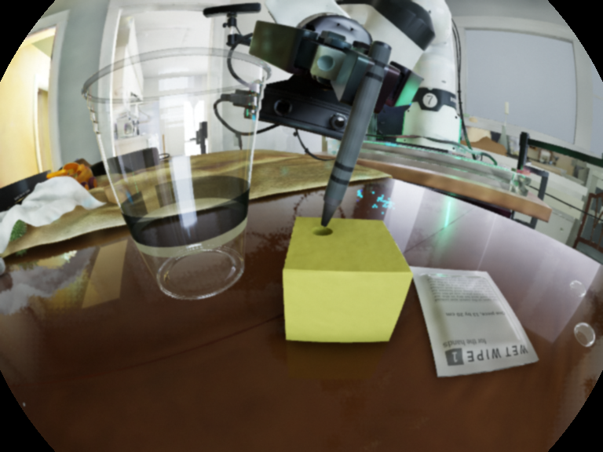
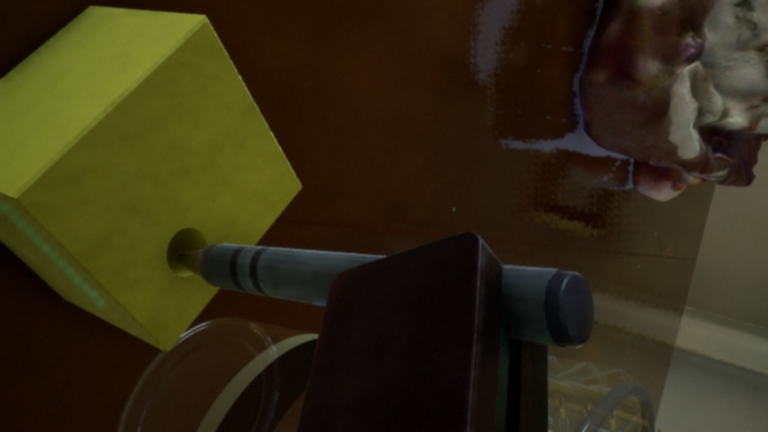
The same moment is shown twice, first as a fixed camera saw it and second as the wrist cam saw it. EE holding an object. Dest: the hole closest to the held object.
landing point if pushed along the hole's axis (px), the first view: [323, 228]
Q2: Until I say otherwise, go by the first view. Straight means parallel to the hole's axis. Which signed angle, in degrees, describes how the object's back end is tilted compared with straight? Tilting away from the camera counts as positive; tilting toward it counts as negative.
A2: -2°
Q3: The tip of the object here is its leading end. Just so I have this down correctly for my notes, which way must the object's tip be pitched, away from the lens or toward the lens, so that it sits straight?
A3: Toward
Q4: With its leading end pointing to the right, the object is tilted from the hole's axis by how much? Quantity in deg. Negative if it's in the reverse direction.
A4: -15
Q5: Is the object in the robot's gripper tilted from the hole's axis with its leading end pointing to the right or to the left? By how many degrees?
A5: left, 15°
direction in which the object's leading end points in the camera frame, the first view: [-0.26, 0.85, 0.45]
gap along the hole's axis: 1 mm
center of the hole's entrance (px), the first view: [321, 231]
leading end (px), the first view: [323, 225]
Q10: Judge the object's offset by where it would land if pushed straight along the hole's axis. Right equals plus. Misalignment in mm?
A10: 1 mm
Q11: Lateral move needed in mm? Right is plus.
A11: -1 mm
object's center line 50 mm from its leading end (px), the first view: [361, 114]
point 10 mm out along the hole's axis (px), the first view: [322, 209]
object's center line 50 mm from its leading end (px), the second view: [370, 280]
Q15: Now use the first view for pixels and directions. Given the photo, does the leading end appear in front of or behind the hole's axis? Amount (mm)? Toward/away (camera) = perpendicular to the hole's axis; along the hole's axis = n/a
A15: behind, 2 mm
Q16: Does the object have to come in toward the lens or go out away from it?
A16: in
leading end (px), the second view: [182, 260]
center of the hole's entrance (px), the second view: [187, 251]
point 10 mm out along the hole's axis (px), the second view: [223, 265]
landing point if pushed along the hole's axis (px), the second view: [177, 258]
